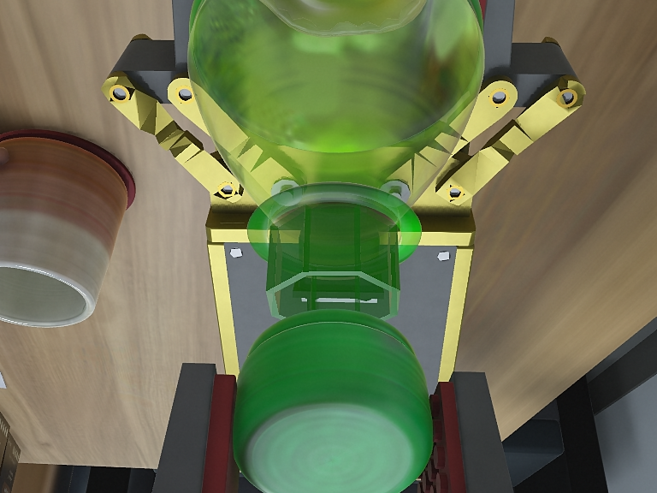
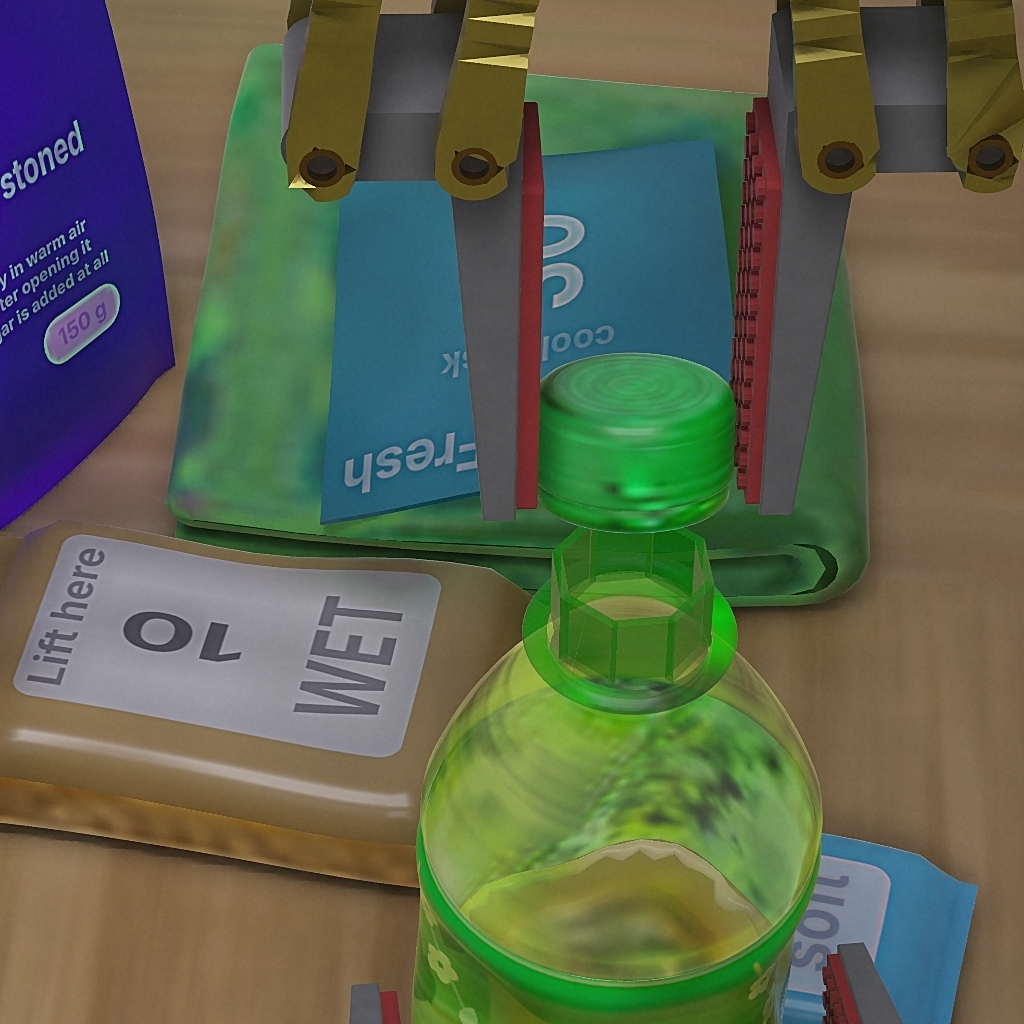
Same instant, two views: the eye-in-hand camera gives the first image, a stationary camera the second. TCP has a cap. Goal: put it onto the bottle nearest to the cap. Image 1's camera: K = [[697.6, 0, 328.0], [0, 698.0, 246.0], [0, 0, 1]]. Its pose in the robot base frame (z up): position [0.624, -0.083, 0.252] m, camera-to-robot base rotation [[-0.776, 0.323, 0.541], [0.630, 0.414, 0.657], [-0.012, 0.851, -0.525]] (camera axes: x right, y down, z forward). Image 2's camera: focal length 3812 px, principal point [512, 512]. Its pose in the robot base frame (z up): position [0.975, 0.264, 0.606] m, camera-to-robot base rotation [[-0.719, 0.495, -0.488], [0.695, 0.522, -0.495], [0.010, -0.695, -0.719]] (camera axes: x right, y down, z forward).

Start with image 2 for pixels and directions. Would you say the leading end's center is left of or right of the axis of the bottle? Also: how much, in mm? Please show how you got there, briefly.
Leading end at [632, 493], bottle at [632, 568]
Gap along the axis ≈ 13.4 mm
Pushed straight on, it lands at [629, 557]
Its miss has a component of 4.1 px left
Scale that way ≈ 6.78 px/mm
Offset = 4.1 / 6.78 = 0.6 mm
So: 0.6 mm left
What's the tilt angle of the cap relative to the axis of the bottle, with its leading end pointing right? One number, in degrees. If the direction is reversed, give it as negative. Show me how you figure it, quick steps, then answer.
Leading end at [632, 493]
10 mm back along its center line: [632, 430]
If it were straight, that would be at [634, 445]
The difference has a component of 2.4 px left
At about 6.96 px/mm, that's 2.4 / 6.96 = 0.3 mm
Its back end leans asin(0.3 / 10) = 2° that way, so its leading end points right
So: +2
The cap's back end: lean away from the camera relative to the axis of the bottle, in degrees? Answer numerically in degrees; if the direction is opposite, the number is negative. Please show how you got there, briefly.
If it were straight, the cap would be seen about 44° from end-on
It's seen about 66° from end-on
Its back end leans 66 - 44 = 22° away from the camera, so its leading end points towards the camera
So: +22
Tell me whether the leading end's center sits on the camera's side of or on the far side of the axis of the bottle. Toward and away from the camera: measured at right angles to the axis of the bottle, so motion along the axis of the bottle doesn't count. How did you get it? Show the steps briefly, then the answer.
Image 2: leading end at [632, 493], bottle at [632, 568]
Image 1: leading end at [331, 371], bottle at [333, 303]
Let g be the gap along the axis, d the offset away from image 2's camera, and s the offset to the right in image 2
s ≈ -0.6 mm
In image 2 it looks 10.8 mm out along the axis: 0.69 g + 0.73 d = 10.8
In image 1 it looks 11.0 mm out along the axis: 0.89 g - 0.45 d + 0.07 s = 11.0
Solving: g = 13.5 mm, d = 2.1 mm
So: far side
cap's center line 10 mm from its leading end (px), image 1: [331, 420]
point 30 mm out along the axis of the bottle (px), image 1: [332, 479]
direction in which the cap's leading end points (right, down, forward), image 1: [-0.01, -0.60, 0.80]
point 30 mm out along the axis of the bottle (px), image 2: [639, 423]
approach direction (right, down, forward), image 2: [-0.01, 0.69, 0.72]
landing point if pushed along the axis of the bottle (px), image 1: [332, 297]
